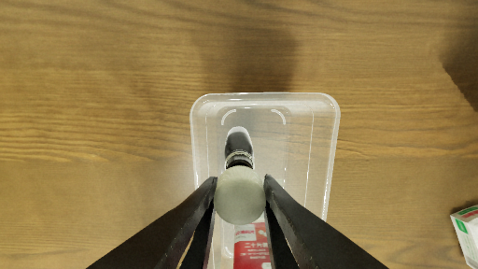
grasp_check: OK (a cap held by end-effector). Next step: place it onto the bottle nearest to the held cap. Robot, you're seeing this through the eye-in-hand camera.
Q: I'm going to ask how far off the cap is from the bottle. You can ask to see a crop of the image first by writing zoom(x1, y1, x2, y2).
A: zoom(200, 120, 300, 220)
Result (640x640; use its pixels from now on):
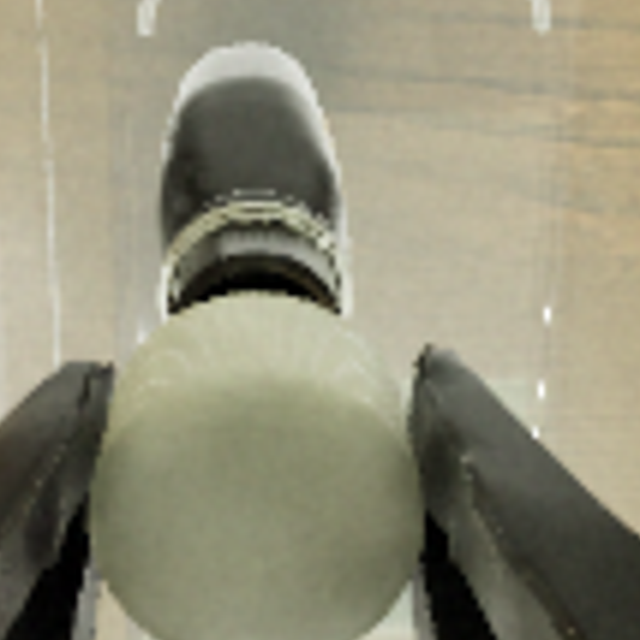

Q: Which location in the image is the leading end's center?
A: [257, 429]

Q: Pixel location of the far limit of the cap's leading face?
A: [259, 559]

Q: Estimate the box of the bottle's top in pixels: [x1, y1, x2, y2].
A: [167, 252, 345, 414]

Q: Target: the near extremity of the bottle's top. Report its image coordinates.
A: [254, 252]

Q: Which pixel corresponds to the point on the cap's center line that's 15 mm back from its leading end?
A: [256, 526]

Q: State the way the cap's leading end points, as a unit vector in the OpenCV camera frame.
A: [0.01, -0.19, 0.98]

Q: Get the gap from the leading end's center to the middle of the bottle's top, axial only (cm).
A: 3.3 cm

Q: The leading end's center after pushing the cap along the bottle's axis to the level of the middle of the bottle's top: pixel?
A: [254, 291]

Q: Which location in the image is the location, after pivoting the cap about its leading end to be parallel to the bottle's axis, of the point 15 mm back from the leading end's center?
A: [258, 530]

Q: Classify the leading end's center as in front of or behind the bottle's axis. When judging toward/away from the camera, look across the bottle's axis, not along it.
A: In front

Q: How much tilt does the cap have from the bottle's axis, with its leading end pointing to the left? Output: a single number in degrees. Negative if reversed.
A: -0.8

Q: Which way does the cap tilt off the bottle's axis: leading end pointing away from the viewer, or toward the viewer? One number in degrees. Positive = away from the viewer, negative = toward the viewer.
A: 1.5
